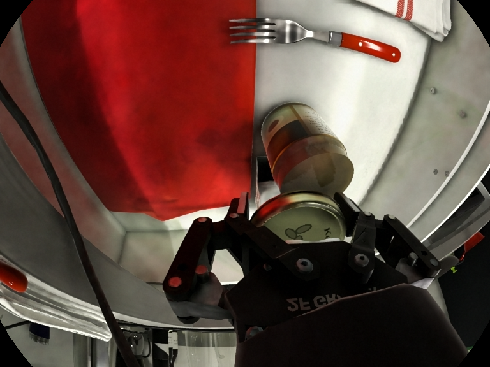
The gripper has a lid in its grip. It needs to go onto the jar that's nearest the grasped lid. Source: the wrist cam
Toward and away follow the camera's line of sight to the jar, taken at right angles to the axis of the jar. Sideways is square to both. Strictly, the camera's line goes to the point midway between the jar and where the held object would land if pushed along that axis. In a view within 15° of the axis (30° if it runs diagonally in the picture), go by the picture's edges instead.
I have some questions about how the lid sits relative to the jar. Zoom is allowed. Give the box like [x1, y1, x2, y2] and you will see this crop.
[140, 60, 390, 310]
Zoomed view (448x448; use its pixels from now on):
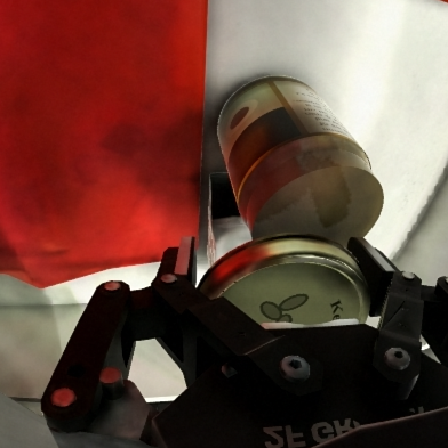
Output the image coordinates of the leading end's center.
(280, 307)
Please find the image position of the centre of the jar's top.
(320, 222)
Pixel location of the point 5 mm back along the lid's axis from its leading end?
(282, 316)
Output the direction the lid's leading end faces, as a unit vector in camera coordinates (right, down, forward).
[0.04, -0.49, 0.87]
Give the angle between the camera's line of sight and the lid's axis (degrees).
45.3°
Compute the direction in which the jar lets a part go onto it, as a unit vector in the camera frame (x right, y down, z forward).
[-0.09, -0.72, 0.68]
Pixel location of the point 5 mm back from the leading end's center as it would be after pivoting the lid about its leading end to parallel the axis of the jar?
(283, 318)
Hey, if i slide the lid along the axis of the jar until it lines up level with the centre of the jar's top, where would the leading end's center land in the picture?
(263, 246)
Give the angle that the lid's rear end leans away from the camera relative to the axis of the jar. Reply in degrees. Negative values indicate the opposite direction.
-18.9
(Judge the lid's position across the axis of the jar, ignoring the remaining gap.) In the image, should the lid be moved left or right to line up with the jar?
Right
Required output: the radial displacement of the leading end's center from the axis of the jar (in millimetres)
29.7 mm
